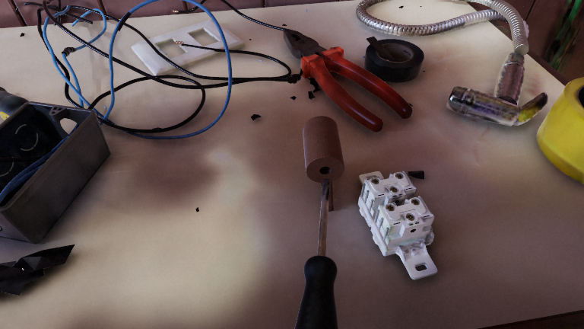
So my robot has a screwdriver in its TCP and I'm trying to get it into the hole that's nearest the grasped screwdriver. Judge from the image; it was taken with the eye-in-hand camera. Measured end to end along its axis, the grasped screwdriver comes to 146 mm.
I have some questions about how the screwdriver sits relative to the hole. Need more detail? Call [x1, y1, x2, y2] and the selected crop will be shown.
[270, 130, 370, 230]
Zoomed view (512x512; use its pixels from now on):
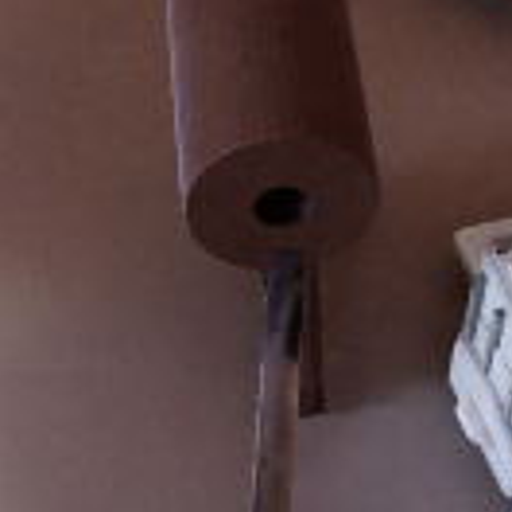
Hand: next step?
Tilt the screwdriver's rear end 8 degrees right and 3 degrees to the far side, pivoting on its leading end. Then slide it straight in.
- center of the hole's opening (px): [282, 206]
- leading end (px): [288, 251]
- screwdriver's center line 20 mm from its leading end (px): [280, 367]
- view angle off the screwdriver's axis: 46 degrees
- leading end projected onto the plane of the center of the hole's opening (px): [282, 205]
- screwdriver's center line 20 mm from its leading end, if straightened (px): [303, 372]
